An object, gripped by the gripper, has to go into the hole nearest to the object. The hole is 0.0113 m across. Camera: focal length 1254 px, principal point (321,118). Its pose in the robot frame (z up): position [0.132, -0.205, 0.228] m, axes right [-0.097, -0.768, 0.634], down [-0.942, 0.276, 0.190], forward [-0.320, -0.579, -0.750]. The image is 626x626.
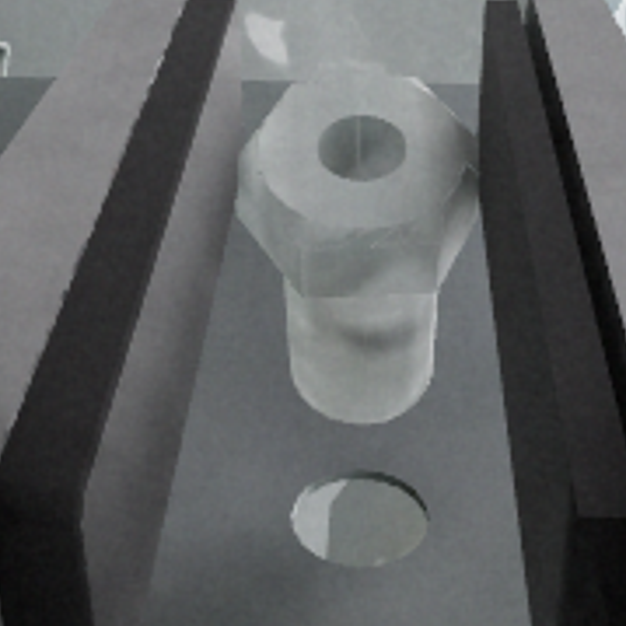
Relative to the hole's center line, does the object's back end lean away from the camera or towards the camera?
towards
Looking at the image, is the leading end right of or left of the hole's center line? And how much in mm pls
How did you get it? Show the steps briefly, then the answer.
Leading end at (361,366), hole at (360,517)
Gap along the axis ≈ 15.3 mm
Pushed straight in, it lands at (360,519)
Its miss has a component of 0.3 px right
Scale that way ≈ 12.03 px/mm
Offset = 0.3 / 12.03 = 0.0 mm
Answer: 0.0 mm
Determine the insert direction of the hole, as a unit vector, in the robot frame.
[-0.99, 0.00, -0.14]
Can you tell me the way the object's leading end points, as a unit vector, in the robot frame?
[-0.89, -0.24, -0.39]
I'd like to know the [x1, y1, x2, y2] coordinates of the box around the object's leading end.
[290, 309, 431, 429]
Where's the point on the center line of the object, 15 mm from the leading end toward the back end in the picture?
(361,246)
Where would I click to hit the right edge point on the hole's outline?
(428,518)
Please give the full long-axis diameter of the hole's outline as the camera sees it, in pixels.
137
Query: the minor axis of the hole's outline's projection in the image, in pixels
97
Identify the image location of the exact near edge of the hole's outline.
(359,568)
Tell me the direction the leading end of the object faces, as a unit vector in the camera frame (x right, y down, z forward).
[0.02, 0.70, 0.71]
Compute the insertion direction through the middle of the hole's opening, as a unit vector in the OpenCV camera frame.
[0.01, 0.91, 0.42]
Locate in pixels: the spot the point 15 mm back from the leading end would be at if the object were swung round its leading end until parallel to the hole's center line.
(362,197)
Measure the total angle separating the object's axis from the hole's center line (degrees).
21
